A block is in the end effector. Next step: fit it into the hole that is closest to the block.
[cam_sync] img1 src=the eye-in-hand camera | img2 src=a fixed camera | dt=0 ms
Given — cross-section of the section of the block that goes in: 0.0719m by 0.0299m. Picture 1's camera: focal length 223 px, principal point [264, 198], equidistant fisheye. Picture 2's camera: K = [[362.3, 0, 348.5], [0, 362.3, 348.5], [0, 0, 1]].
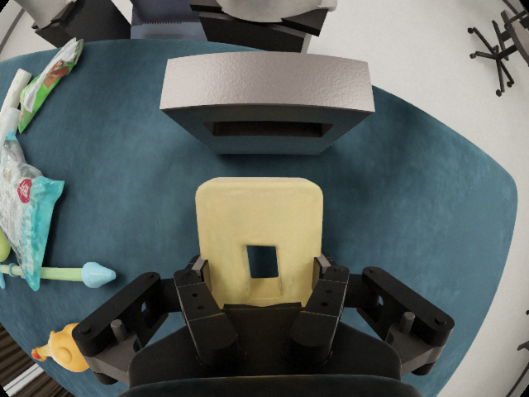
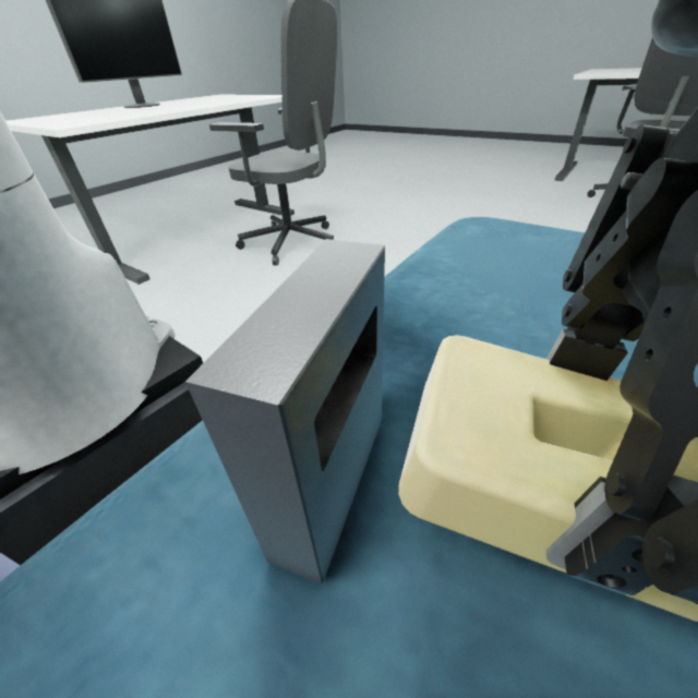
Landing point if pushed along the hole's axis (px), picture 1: [259, 130]
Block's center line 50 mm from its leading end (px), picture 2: [554, 453]
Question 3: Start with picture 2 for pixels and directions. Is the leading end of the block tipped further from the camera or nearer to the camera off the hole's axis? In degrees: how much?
Nearer, 7 deg
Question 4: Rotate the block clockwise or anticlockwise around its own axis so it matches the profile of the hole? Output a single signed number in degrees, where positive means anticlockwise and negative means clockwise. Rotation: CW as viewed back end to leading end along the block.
2
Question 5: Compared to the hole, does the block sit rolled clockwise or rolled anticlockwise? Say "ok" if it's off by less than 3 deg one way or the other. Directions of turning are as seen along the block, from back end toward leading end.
ok
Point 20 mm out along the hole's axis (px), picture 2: [399, 389]
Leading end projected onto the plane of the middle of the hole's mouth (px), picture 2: [349, 391]
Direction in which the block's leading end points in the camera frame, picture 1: [0.01, -0.98, -0.18]
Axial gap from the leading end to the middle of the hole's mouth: 30.0 mm
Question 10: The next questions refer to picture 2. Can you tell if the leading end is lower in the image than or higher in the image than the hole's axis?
Lower
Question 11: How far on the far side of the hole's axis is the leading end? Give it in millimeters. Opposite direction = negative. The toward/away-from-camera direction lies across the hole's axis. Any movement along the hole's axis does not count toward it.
-1.5
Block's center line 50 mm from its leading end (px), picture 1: [259, 256]
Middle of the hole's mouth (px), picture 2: [352, 379]
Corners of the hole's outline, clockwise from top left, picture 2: [377, 303], [376, 354], [322, 474], [313, 420]
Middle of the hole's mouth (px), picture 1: [268, 129]
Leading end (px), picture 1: [259, 179]
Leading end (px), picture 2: [421, 408]
